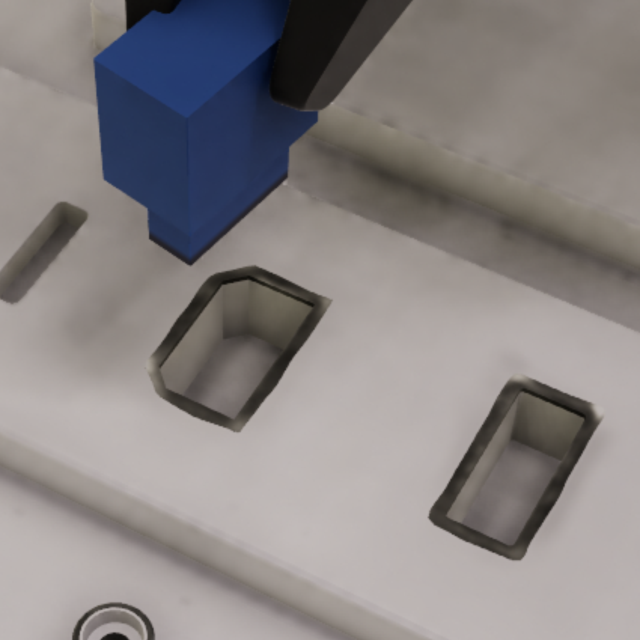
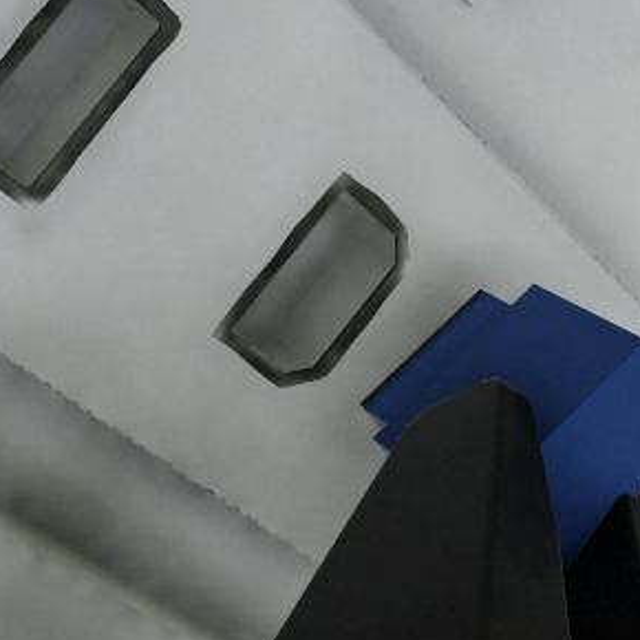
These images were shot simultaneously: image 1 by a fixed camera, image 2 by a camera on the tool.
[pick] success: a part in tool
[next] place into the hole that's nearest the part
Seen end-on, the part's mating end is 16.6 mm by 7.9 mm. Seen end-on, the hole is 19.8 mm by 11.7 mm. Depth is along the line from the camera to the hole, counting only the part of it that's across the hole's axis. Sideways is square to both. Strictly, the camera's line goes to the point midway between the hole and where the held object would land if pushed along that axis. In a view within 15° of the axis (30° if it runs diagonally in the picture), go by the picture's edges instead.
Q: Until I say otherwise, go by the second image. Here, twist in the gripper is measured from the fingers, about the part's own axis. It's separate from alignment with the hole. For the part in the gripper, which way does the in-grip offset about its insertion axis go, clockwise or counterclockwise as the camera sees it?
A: clockwise
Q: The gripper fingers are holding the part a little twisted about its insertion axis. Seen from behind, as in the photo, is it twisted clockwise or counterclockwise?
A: Clockwise
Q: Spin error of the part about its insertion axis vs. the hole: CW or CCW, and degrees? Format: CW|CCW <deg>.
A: CW 10
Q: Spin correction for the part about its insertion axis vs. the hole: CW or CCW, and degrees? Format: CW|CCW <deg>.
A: CCW 10
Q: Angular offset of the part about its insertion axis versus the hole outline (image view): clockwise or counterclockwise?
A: clockwise
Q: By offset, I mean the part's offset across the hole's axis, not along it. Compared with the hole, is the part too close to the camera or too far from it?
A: Too far
